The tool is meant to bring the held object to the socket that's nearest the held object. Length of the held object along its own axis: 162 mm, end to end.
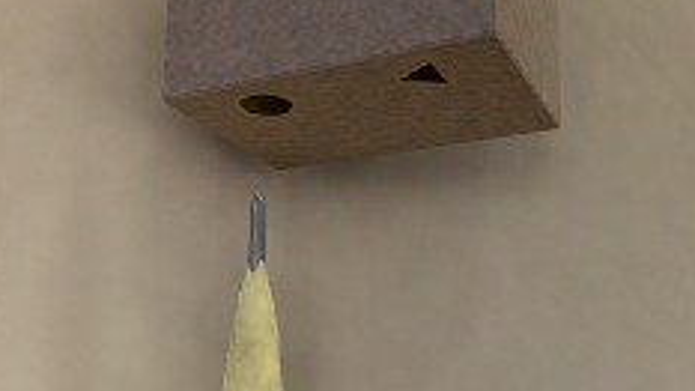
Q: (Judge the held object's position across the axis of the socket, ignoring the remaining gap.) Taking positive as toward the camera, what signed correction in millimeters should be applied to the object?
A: -7.7 mm

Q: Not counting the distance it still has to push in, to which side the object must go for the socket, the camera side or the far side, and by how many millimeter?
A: To the far side, 7.7 mm.
